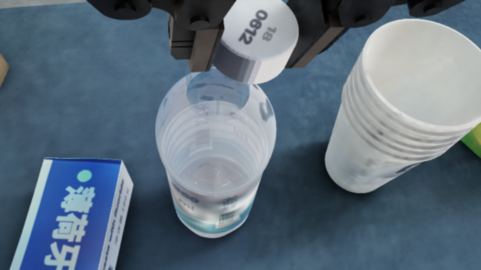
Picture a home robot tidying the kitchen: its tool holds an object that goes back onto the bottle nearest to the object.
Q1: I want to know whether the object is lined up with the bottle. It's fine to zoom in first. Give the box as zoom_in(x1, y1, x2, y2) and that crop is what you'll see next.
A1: zoom_in(100, 0, 310, 210)
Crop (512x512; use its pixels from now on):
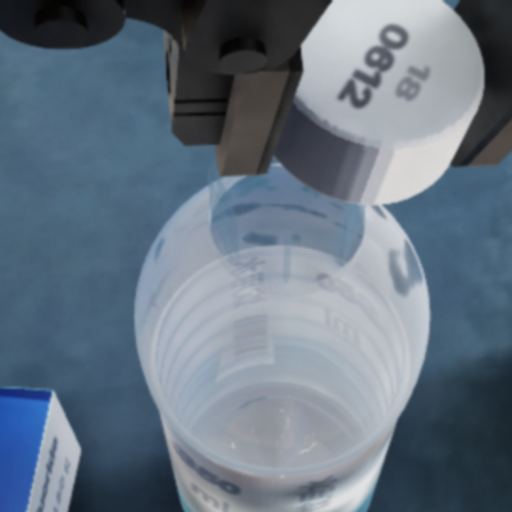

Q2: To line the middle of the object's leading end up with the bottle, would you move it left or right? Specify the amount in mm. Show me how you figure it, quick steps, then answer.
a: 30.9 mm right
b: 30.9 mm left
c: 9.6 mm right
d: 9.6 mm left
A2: Leading end at [357, 122], bottle at [289, 173]
Gap along the axis ≈ 7.3 mm
Pushed straight on, it lands at [353, 152]
Its miss has a component of 61.5 px right
Scale that way ≈ 6.39 px/mm
Offset = 61.5 / 6.39 = 9.6 mm
=> d

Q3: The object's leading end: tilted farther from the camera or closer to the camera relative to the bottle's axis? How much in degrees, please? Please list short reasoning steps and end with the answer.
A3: If it were straight, the object would be seen about 40° from end-on
It's seen about 38° from end-on
Its tail end leans 40 - 38 = 2° closer to the camera, so its leading end points farther from the camera
=> farther, 2°

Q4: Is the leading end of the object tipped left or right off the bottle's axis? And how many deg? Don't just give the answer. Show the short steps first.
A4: Leading end at [357, 122]
10 mm back along its center line: [371, 80]
If it were straight, that would be at [363, 76]
The difference has a component of 7.9 px right
At about 7.02 px/mm, that's 7.9 / 7.02 = 1.1 mm
Its tail end leans asin(1.1 / 10) = 6° that way, so its leading end points left
=> left, 6°

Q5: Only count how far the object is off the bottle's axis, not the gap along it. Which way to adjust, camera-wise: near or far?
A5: Near.

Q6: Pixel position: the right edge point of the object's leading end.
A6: [454, 139]

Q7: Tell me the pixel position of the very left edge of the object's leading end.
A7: [257, 105]

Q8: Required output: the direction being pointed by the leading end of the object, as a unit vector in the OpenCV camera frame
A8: [-0.18, 0.41, 0.89]
